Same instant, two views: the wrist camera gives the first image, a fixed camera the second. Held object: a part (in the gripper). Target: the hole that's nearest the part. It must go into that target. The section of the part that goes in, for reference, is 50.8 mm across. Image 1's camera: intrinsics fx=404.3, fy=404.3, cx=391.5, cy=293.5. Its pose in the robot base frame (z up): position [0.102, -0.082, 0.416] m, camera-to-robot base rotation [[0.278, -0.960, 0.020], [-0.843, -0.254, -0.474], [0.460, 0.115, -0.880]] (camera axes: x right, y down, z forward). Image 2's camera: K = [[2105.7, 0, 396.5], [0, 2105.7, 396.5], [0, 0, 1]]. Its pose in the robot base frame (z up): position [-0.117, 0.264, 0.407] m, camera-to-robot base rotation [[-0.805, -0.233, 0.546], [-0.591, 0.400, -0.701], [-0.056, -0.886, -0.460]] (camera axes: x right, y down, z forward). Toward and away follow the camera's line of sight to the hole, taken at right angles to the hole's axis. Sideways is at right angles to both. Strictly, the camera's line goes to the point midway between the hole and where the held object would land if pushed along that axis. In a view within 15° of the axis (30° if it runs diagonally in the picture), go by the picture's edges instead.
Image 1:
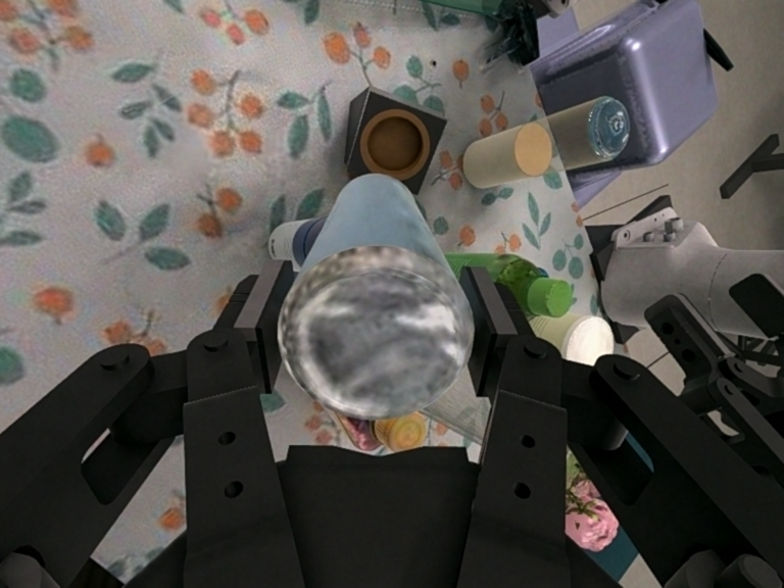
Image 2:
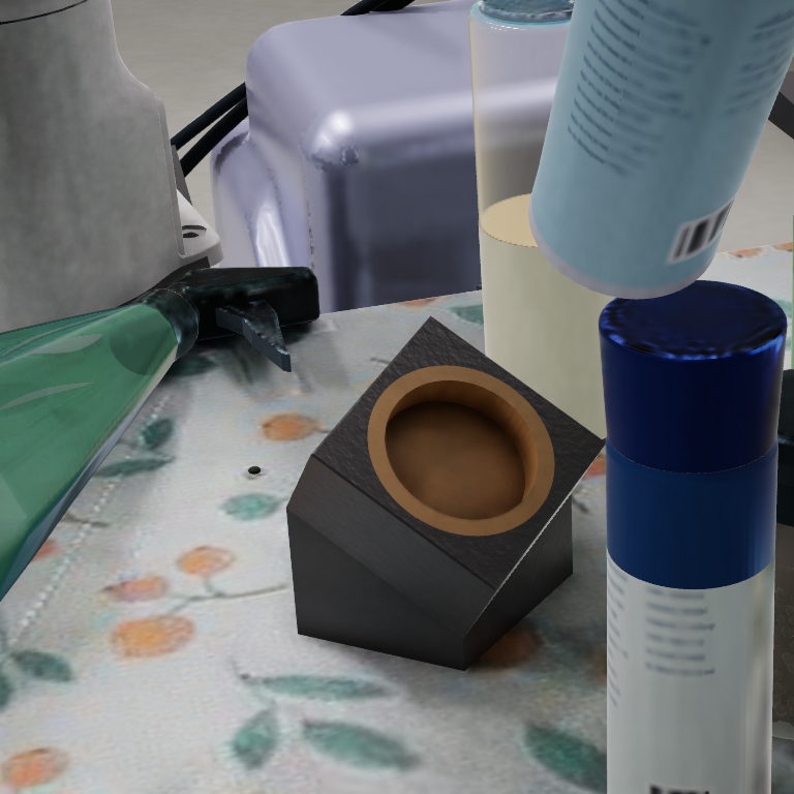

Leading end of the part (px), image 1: [375, 216]
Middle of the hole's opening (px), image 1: [395, 146]
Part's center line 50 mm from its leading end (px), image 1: [376, 240]
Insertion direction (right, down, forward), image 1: [-0.04, -0.56, 0.83]
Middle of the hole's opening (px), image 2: [461, 448]
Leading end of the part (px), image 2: [623, 222]
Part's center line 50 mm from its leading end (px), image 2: [662, 93]
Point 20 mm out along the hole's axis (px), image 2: [479, 418]
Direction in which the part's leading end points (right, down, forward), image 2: [-0.10, 0.56, 0.82]
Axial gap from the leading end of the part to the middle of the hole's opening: 155 mm
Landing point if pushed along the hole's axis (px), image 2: [456, 498]
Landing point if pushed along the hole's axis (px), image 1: [374, 150]
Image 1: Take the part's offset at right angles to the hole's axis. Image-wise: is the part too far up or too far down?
Too far down
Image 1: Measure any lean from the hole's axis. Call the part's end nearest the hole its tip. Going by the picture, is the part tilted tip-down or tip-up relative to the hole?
tip-down
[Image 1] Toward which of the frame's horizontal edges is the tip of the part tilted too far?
Toward the bottom edge
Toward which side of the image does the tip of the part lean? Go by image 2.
Right
